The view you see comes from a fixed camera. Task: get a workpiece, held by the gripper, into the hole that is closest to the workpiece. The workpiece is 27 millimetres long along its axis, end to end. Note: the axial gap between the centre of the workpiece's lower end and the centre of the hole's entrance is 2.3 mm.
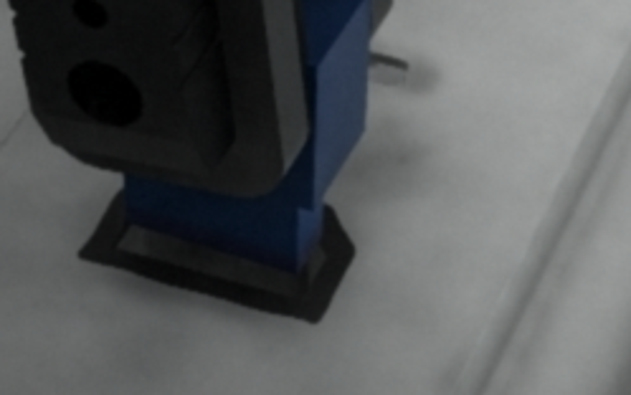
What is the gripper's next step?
It's lined up and straight, so guide it straight in.
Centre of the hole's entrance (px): [231, 238]
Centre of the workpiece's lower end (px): [228, 221]
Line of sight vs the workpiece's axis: 46°
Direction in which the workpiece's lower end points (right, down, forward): [-0.11, 0.75, 0.66]
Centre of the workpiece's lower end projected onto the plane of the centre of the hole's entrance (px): [229, 240]
